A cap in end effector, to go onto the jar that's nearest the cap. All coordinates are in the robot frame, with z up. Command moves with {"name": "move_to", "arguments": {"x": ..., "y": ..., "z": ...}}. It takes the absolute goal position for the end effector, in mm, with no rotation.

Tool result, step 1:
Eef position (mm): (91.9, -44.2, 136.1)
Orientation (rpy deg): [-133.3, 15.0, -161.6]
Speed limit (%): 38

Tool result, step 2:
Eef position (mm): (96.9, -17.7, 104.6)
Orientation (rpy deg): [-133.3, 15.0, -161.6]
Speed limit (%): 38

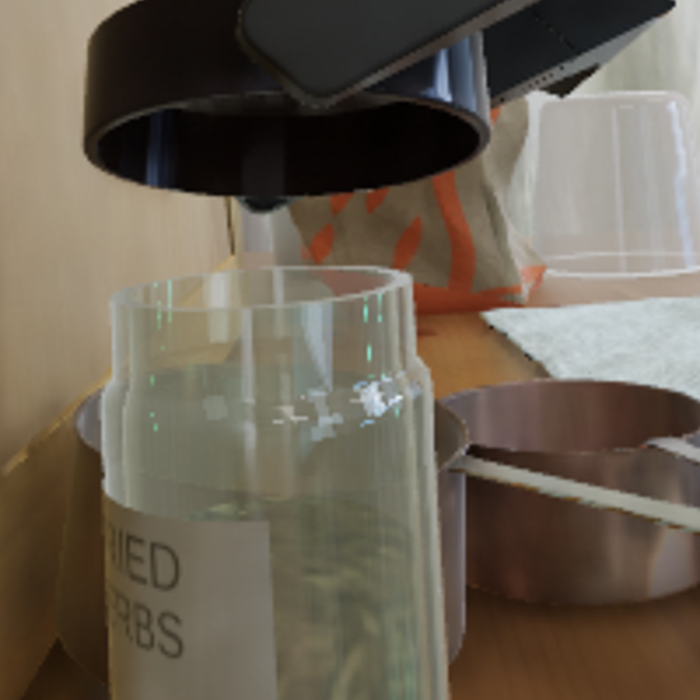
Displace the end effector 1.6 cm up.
{"name": "move_to", "arguments": {"x": 96.9, "y": -17.7, "z": 120.6}}

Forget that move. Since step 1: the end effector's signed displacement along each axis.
(5.0, 26.5, -31.5)

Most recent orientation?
[-133.3, 15.0, -161.6]
